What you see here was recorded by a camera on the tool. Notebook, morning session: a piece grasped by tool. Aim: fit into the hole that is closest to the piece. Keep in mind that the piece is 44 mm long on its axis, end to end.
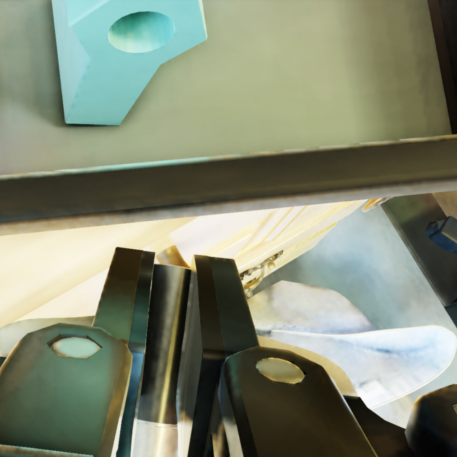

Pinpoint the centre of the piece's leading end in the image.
(173,268)
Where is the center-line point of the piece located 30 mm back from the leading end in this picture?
(149,444)
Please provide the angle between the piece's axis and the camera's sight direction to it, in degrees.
81.4°
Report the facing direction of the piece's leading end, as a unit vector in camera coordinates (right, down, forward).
[0.13, -0.98, 0.12]
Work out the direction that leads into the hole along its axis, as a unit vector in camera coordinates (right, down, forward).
[-0.13, -0.98, 0.14]
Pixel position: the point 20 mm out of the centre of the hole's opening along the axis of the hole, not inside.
(155,140)
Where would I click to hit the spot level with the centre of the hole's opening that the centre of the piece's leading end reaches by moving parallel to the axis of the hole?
(143,45)
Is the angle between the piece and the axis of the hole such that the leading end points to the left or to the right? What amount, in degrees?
right, 15.2°
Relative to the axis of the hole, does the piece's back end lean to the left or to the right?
left
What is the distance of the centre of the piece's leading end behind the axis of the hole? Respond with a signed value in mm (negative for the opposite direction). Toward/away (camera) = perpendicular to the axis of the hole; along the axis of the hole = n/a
3.9
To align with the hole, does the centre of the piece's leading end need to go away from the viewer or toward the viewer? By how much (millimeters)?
toward, 3.9 mm
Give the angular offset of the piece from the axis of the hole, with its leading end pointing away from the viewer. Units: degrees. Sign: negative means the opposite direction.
-1.4
